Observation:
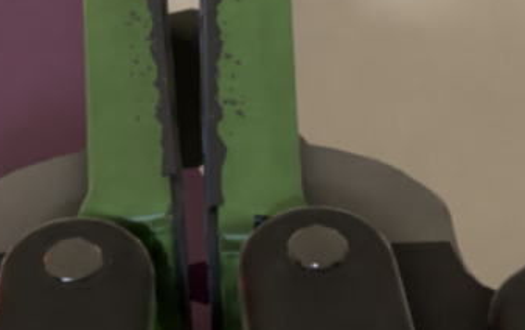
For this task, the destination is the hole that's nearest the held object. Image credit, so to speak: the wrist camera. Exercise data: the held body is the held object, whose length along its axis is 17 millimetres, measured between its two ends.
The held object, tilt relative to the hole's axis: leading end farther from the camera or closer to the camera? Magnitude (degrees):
7° closer
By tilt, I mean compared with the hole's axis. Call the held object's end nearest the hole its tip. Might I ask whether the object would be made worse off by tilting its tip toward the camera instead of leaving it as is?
Yes
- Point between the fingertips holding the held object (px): (191, 46)
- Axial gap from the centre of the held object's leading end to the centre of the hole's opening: 15.7 mm
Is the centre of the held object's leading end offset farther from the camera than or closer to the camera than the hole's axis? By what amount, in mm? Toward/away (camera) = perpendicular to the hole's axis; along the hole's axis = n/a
1.7 mm farther
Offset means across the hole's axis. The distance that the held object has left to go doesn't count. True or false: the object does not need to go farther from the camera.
True
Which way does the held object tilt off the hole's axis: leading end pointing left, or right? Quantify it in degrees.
0°
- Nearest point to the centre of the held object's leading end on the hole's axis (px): (212, 172)
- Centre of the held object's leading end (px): (186, 160)
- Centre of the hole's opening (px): (205, 282)
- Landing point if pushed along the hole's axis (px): (181, 269)
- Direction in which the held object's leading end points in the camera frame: [-0.02, 0.90, 0.44]
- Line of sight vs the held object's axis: 57°
